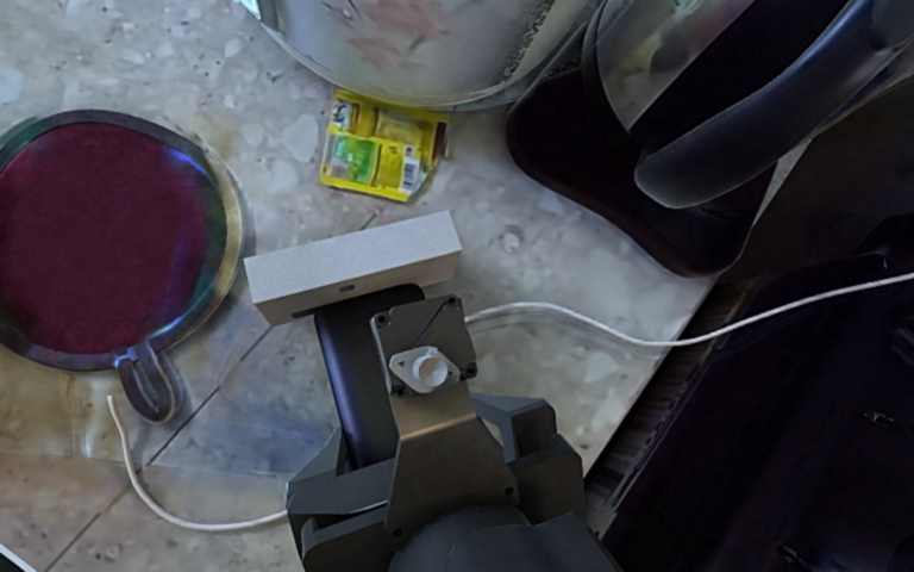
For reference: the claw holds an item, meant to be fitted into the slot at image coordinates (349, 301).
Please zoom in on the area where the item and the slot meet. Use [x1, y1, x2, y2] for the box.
[210, 110, 500, 400]
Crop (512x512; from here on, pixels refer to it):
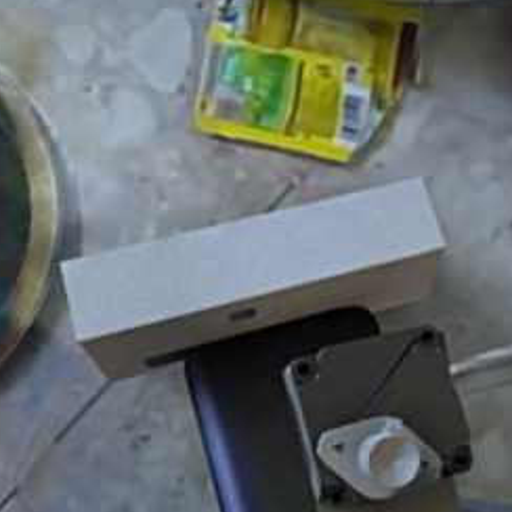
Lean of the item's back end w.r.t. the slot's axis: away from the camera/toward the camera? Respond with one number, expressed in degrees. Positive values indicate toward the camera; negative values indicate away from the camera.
1
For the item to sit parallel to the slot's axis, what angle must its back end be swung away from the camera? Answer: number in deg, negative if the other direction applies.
1
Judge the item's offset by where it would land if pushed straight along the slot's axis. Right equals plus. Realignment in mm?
-10.4 mm
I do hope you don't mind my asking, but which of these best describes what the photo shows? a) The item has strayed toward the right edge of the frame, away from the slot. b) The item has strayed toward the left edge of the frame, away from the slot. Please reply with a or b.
a
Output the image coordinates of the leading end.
(277, 326)
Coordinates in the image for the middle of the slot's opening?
(247, 337)
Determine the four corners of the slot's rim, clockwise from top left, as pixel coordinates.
(141, 359), (345, 305), (344, 316), (147, 369)
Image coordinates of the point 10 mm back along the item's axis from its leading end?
(285, 354)
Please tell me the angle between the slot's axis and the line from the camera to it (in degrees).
72°
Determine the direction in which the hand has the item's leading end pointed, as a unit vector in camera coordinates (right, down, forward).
[-0.32, -0.90, 0.30]
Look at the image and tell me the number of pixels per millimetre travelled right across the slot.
3.1
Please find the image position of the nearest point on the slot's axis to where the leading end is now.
(247, 337)
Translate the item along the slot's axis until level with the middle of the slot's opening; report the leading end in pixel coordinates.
(277, 326)
